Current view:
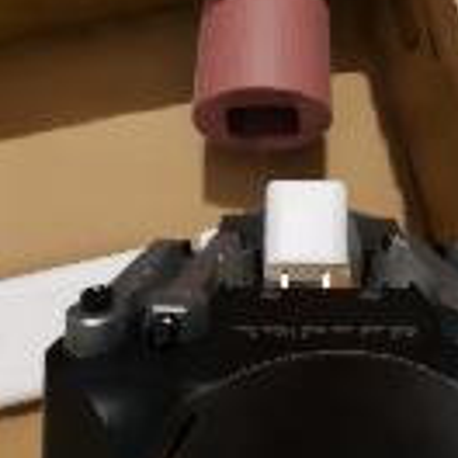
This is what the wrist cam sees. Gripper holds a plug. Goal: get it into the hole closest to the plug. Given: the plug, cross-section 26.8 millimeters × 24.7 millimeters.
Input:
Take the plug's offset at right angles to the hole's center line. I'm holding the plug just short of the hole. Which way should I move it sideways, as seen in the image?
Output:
Left.
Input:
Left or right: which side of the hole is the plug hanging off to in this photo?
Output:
right
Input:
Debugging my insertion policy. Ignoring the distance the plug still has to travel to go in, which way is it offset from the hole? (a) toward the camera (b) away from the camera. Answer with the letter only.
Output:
a
